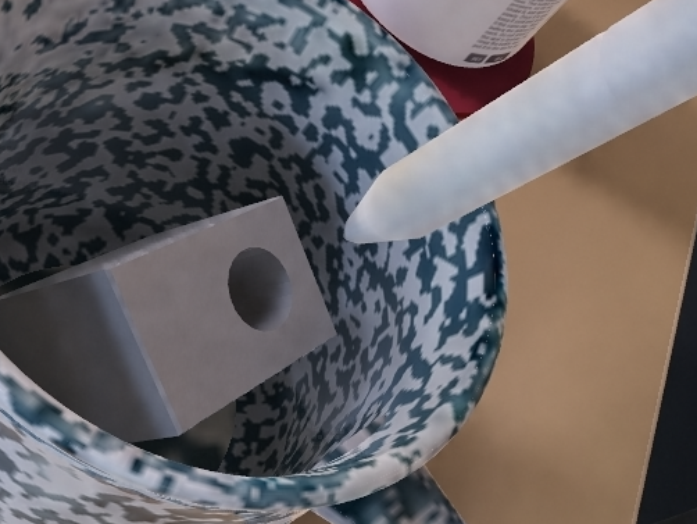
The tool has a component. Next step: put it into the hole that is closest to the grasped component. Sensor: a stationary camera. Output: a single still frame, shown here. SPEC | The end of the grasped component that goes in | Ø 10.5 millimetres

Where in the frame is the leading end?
[347, 236]

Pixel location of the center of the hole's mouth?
[261, 289]

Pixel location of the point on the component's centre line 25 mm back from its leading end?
[444, 180]

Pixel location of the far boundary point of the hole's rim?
[290, 281]

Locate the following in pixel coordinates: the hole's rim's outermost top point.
[249, 247]

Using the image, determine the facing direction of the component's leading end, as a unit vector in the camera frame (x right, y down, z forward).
[-0.63, 0.22, 0.74]

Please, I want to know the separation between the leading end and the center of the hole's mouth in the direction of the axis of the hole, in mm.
24

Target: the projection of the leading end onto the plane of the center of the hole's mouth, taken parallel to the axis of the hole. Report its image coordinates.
[235, 265]

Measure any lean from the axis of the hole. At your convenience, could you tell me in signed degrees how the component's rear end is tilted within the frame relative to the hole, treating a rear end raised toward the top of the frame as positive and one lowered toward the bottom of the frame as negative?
+8.3°

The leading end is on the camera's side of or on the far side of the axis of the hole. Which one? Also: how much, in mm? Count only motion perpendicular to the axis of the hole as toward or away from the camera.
4 mm to the camera's side

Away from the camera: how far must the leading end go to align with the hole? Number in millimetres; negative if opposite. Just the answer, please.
4

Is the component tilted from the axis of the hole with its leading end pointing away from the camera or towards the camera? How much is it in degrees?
15.4 degrees away
